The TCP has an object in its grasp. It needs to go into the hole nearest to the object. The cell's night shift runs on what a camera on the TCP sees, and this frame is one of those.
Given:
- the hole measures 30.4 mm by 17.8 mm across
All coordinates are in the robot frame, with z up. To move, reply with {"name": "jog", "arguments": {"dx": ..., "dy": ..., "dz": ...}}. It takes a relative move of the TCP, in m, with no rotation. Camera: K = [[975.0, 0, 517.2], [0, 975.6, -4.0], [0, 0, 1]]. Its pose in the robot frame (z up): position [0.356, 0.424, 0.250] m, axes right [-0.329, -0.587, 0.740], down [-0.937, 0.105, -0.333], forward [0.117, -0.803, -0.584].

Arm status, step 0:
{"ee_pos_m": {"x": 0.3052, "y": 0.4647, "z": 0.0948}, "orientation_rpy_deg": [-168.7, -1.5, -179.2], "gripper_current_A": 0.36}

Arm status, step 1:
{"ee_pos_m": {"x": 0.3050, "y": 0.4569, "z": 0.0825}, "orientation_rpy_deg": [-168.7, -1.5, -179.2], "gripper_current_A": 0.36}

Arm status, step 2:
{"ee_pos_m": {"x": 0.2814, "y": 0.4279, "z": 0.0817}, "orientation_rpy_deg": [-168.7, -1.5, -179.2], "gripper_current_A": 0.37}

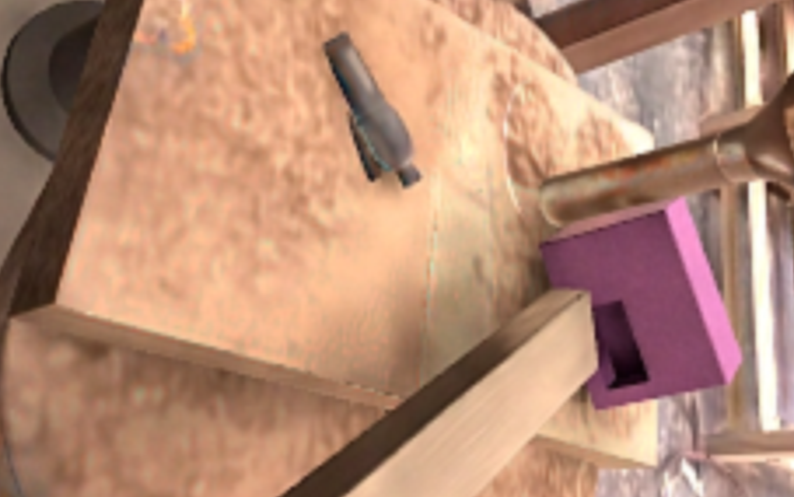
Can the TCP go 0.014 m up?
{"name": "jog", "arguments": {"dx": 0.0000, "dy": 0.0000, "dz": 0.0140}}
